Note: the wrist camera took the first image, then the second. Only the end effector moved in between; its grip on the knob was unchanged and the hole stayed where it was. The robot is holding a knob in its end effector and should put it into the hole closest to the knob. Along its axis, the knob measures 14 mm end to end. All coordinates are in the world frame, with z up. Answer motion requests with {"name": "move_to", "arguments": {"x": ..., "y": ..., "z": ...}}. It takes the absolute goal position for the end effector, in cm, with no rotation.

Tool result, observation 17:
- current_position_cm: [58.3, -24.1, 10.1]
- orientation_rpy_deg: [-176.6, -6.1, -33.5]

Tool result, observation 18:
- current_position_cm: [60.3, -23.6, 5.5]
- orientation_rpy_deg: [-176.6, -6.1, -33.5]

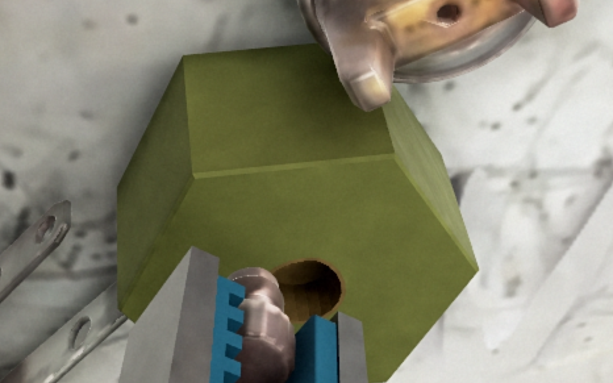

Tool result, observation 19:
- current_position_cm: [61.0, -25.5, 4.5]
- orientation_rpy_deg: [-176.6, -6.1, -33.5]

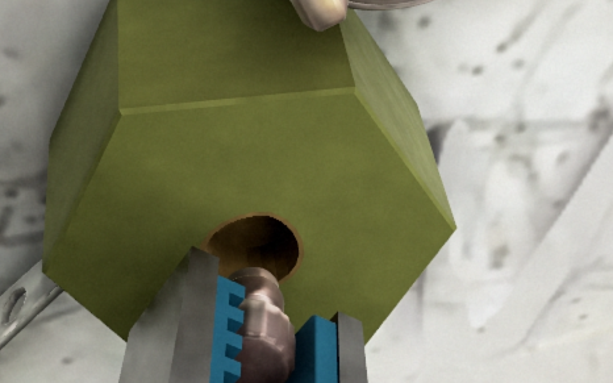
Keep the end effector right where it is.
{"name": "move_to", "arguments": {"x": 61.0, "y": -25.5, "z": 4.5}}

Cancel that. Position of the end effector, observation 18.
[60.3, -23.6, 5.5]

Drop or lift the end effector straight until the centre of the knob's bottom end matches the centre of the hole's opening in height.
{"name": "move_to", "arguments": {"x": 61.0, "y": -25.5, "z": 3.7}}
